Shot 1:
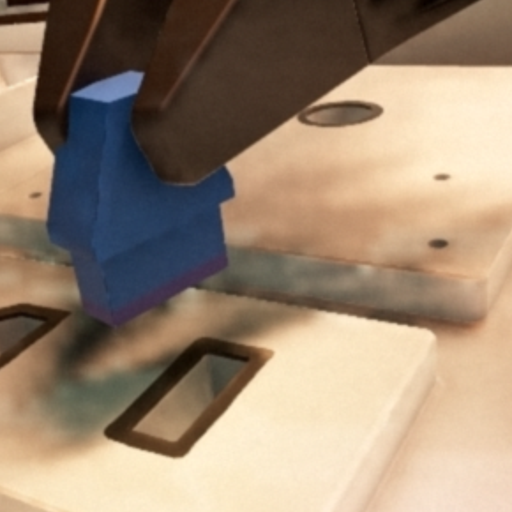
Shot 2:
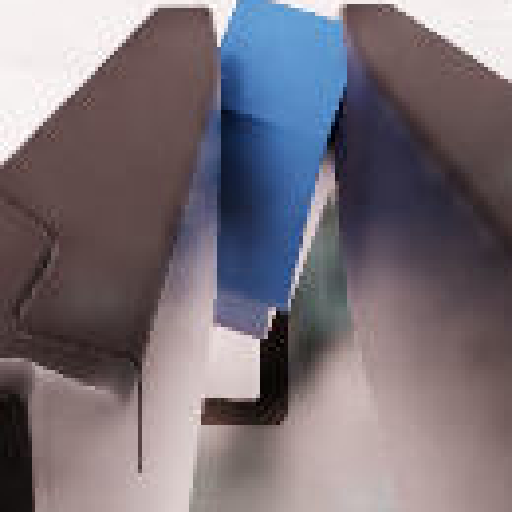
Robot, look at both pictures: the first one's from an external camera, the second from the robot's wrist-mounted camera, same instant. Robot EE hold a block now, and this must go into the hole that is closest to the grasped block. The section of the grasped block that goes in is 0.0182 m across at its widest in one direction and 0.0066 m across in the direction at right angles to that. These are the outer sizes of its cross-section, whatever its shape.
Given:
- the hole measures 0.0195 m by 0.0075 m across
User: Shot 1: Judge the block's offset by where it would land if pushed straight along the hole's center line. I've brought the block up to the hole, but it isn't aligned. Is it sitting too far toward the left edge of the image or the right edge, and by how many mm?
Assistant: The left edge, 2.1 mm
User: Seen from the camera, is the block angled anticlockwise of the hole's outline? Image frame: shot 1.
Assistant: No
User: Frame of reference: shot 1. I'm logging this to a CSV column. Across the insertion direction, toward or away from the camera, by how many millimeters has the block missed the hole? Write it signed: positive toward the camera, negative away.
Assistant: -2.0
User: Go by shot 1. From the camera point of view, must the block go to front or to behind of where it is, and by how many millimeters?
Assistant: To front, 2.0 mm
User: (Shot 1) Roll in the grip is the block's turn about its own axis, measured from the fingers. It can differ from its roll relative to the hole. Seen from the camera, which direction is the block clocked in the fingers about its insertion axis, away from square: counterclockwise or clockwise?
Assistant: clockwise
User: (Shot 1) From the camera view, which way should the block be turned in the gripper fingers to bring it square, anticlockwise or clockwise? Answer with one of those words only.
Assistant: anticlockwise
